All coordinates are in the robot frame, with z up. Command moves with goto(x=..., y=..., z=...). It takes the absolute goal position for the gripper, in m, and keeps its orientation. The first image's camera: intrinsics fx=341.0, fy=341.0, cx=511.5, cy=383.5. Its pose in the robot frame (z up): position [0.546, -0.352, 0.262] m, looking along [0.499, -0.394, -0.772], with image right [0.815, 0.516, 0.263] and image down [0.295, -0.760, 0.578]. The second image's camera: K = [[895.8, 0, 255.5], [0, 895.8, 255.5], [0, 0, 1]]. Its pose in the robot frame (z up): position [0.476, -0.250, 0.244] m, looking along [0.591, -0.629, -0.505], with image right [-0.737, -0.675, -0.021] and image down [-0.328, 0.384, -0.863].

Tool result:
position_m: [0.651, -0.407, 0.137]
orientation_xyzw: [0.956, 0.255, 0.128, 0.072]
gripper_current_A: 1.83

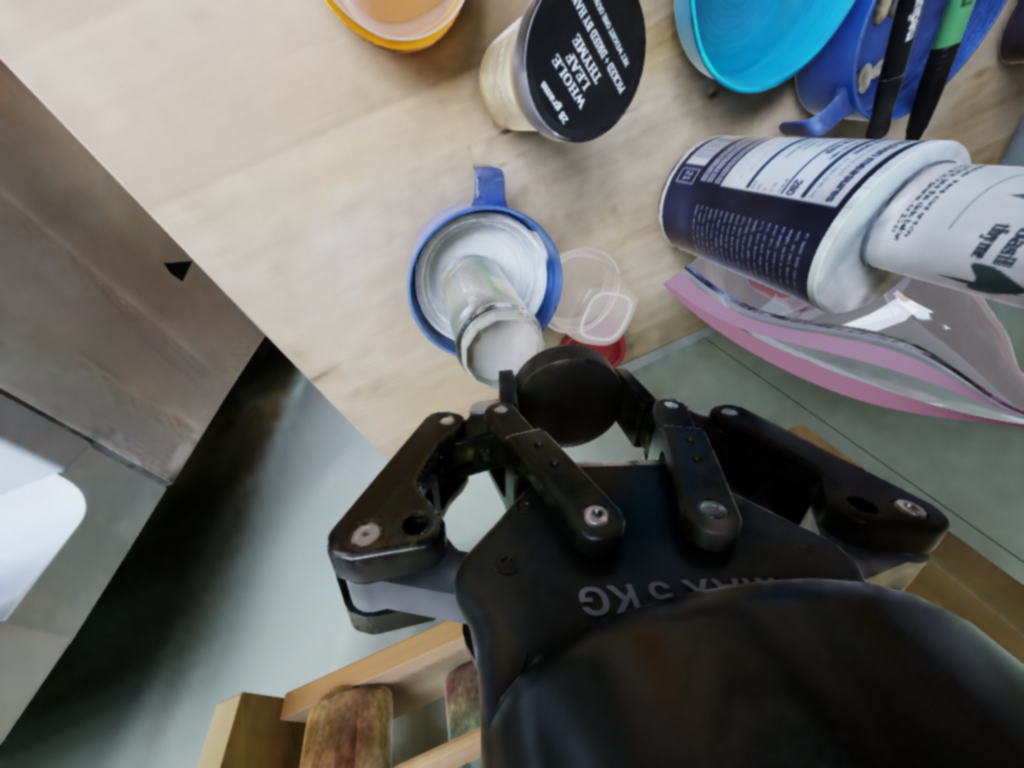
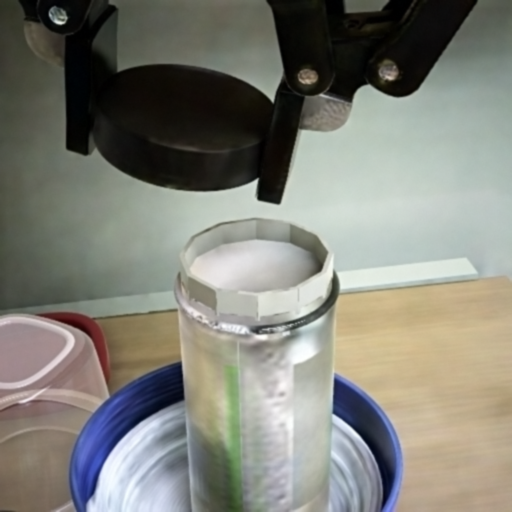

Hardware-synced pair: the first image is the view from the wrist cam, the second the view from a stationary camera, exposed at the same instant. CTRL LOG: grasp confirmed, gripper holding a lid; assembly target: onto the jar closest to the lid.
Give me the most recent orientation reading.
[0.956, 0.255, 0.128, 0.072]
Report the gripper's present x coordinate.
0.651 m
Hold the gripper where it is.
goto(x=0.651, y=-0.407, z=0.137)
